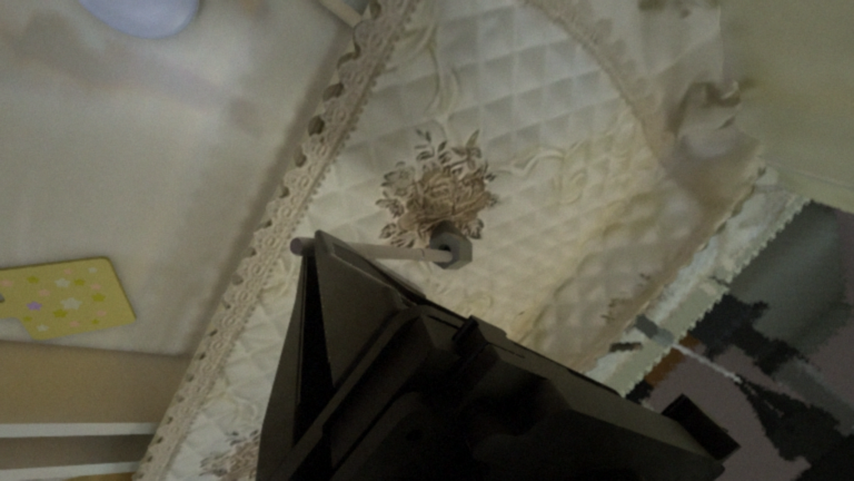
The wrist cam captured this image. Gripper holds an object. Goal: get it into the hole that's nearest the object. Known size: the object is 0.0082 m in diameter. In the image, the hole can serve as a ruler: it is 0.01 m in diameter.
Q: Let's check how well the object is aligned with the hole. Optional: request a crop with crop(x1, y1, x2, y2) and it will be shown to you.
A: crop(400, 210, 520, 330)
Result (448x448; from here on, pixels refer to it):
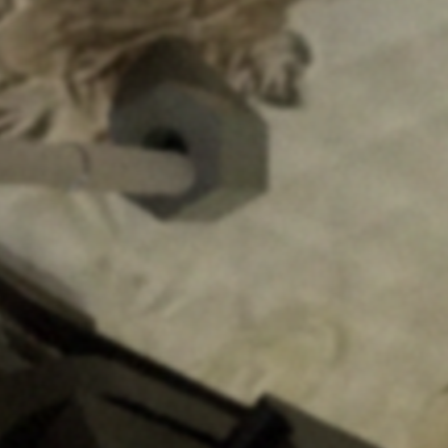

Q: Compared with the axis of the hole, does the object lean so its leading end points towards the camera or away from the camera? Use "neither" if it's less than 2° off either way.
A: neither

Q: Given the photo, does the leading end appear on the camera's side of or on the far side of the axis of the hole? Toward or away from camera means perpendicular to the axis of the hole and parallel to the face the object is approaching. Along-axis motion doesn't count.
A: camera's side

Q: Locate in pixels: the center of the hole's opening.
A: [163, 151]

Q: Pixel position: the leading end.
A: [175, 173]

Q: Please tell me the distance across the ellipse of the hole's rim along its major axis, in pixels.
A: 50

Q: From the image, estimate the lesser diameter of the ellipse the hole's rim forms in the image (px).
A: 46

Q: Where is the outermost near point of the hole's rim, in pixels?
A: [186, 153]

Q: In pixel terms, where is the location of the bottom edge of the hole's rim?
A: [160, 176]

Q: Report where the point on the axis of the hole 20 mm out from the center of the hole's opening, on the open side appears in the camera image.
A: [123, 146]

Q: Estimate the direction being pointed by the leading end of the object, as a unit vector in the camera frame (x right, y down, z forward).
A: [0.41, 0.07, 0.91]

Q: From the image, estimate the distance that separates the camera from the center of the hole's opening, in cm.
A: 26.3 cm

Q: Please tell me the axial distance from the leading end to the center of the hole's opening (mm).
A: 2.6

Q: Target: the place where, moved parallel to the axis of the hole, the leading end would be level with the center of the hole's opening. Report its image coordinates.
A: [180, 173]

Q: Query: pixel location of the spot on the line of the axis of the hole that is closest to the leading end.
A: [158, 150]

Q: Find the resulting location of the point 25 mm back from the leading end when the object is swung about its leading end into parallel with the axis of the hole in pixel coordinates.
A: [125, 169]
